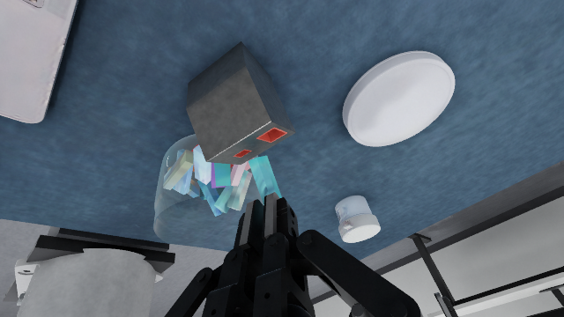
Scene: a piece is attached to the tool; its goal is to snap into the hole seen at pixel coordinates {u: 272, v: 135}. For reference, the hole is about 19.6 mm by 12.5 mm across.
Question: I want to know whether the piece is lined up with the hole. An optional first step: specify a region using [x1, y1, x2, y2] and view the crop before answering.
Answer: [200, 100, 300, 200]
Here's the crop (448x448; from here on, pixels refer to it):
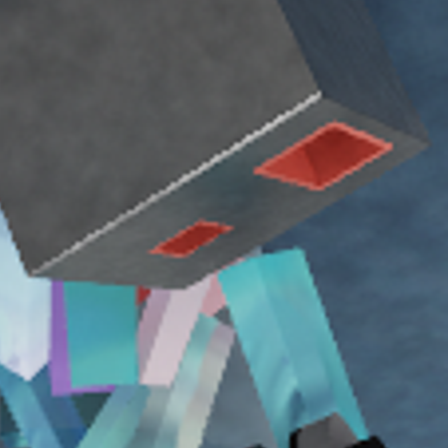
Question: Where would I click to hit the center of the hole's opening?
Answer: [326, 158]
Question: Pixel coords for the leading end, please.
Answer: [259, 259]
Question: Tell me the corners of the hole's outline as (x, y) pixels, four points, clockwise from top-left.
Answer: [262, 169], [332, 126], [386, 147], [320, 186]
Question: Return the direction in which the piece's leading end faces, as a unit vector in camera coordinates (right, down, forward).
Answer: [-0.34, -0.94, 0.05]
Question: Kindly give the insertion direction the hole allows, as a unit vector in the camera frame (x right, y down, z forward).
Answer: [-0.40, -0.88, 0.24]
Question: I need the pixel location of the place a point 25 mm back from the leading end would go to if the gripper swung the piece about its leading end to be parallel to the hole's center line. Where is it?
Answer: [322, 406]
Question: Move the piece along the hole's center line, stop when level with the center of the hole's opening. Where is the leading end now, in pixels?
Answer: [240, 215]
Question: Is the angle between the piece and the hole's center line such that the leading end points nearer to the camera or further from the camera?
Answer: nearer
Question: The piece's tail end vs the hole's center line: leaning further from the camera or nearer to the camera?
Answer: further
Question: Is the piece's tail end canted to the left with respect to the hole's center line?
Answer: yes
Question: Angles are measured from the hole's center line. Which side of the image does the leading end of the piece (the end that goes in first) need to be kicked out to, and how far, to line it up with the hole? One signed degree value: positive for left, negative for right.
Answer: 4°
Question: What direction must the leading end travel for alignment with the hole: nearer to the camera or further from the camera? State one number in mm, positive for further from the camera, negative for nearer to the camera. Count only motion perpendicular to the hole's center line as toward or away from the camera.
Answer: -8.3
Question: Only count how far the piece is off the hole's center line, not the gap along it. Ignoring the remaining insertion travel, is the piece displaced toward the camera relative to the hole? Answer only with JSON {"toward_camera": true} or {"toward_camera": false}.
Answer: {"toward_camera": false}
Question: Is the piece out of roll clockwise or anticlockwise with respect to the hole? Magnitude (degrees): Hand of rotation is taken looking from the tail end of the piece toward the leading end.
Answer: anticlockwise, 8°
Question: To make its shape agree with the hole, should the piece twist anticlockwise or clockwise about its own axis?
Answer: clockwise
